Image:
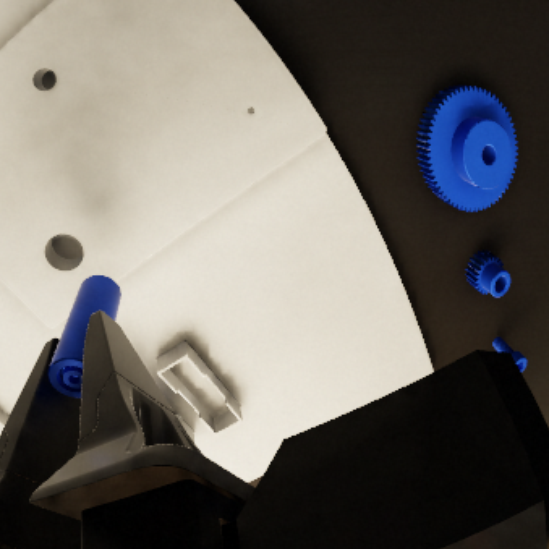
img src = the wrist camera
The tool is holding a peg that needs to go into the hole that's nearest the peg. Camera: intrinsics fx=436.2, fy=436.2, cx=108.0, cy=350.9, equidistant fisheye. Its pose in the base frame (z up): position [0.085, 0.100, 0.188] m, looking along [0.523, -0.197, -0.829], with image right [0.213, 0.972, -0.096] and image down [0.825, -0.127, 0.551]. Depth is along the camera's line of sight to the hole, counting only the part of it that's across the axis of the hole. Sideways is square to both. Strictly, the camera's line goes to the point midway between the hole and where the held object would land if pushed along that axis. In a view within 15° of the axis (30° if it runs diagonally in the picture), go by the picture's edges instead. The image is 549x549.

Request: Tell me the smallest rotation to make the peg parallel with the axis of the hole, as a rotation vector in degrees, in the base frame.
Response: [-4, -5, 0]
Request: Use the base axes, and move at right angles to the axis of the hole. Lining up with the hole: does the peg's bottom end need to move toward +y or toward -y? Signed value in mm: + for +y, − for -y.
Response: -16
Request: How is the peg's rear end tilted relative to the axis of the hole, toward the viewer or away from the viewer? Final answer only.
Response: Away
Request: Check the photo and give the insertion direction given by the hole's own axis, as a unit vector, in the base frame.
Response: [0.00, 0.00, -1.00]
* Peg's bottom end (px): (100, 292)
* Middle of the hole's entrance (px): (63, 252)
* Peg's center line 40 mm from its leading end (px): (79, 360)
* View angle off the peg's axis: 33°
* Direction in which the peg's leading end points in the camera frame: [0.14, -0.63, 0.76]
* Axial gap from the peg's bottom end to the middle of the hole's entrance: 23 mm
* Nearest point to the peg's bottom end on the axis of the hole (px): (52, 274)
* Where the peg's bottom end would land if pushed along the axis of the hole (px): (106, 269)
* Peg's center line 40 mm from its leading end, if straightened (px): (85, 350)
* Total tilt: 6°
